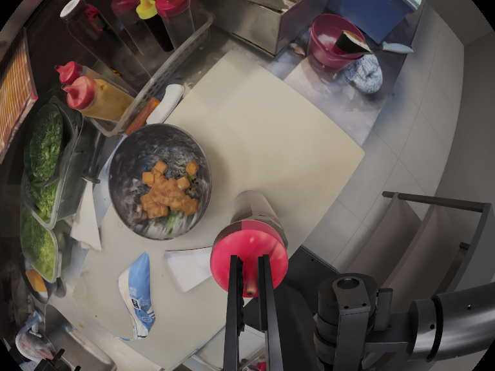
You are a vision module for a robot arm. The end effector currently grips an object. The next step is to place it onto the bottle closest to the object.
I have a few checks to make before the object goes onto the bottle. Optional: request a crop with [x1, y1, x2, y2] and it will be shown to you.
[150, 190, 310, 350]
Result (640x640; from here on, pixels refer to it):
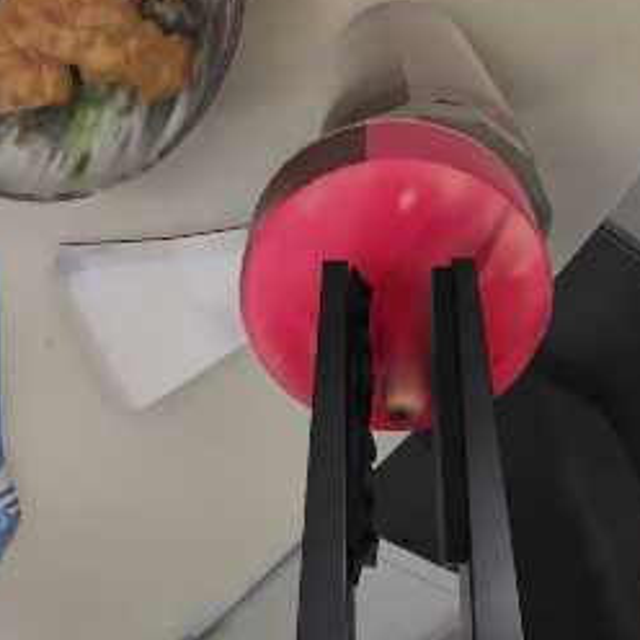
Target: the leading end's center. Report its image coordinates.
(393, 260)
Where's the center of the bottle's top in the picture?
(434, 230)
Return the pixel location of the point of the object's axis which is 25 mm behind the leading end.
(396, 312)
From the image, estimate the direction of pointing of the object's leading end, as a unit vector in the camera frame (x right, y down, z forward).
[-0.02, -0.05, 1.00]
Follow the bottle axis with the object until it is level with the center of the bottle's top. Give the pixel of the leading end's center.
(391, 232)
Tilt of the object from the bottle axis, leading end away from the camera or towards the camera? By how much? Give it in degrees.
0°
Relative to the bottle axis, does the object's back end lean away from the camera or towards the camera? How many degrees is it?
0°
